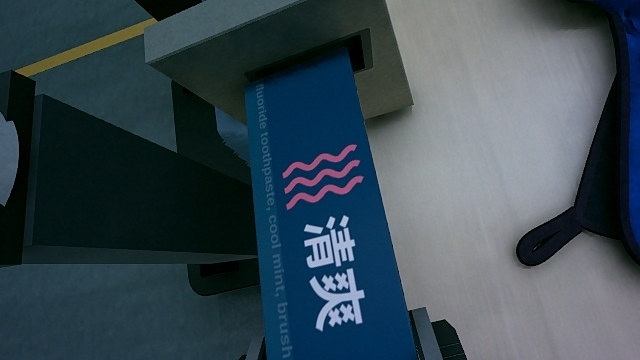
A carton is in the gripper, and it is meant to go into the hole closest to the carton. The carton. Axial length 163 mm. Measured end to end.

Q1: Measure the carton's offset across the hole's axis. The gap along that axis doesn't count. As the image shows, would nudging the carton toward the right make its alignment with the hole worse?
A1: No
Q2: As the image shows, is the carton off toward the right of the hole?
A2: No
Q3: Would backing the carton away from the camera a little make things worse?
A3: Yes
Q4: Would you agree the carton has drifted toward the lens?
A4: No
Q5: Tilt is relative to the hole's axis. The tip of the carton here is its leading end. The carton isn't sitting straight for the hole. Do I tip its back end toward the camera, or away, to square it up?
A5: Away
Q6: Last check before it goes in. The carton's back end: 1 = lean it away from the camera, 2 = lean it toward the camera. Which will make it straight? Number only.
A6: 1
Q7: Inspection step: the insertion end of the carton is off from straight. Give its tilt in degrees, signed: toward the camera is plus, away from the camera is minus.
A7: -10°
